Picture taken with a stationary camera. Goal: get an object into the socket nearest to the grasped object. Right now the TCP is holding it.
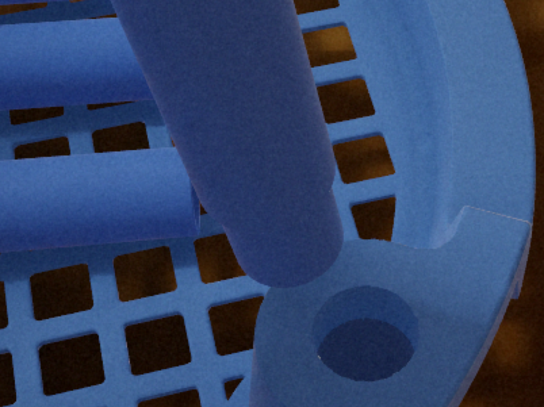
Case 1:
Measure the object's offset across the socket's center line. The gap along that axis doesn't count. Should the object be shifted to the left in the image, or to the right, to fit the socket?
It should be shifted to the right.
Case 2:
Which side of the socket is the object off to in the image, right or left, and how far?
Left, 12.1 mm
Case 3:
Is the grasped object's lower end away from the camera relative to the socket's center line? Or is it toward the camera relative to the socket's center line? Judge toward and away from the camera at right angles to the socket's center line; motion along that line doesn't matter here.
away
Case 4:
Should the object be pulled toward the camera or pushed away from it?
pulled
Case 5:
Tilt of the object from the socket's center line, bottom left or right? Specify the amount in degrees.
right, 8 deg
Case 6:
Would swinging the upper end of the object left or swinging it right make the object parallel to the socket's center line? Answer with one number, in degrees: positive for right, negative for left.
8
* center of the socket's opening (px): x=365, y=332
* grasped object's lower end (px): x=290, y=242
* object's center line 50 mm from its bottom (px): x=220, y=44
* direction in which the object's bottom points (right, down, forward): [0.11, 0.55, 0.83]
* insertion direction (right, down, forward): [-0.02, 0.57, 0.82]
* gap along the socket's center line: 21.5 mm
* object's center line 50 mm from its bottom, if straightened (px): x=271, y=38
